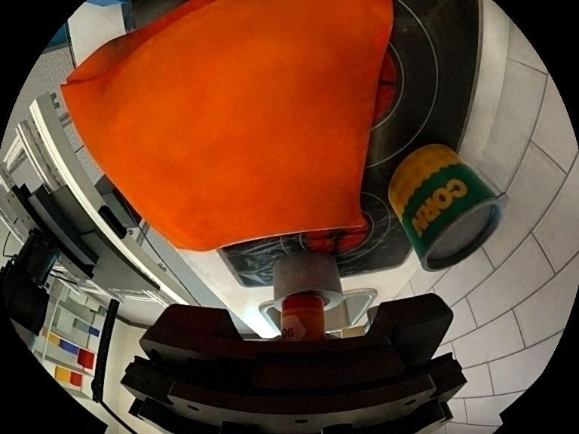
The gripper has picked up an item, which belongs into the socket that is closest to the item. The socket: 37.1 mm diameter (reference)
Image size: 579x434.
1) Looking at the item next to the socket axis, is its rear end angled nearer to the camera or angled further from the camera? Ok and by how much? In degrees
1 deg further

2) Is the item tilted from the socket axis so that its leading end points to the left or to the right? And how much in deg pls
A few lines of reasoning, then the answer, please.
Leading end at (302, 301)
20 mm back along its center line: (303, 325)
If it were straight, that would be at (304, 324)
The difference has a component of 1.8 px to the left
At about 1.31 px/mm, that's 1.8 / 1.31 = 1.4 mm
Its rear end leans asin(1.4 / 20) = 4° that way, so its leading end points to the right
=> 4 deg right

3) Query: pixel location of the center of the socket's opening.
(309, 304)

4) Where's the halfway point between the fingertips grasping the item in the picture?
(301, 338)

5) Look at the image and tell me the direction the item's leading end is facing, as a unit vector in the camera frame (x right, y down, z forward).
[0.00, -0.73, 0.68]

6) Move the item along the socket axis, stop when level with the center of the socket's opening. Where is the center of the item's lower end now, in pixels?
(302, 299)

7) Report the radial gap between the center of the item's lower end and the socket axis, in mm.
13.7
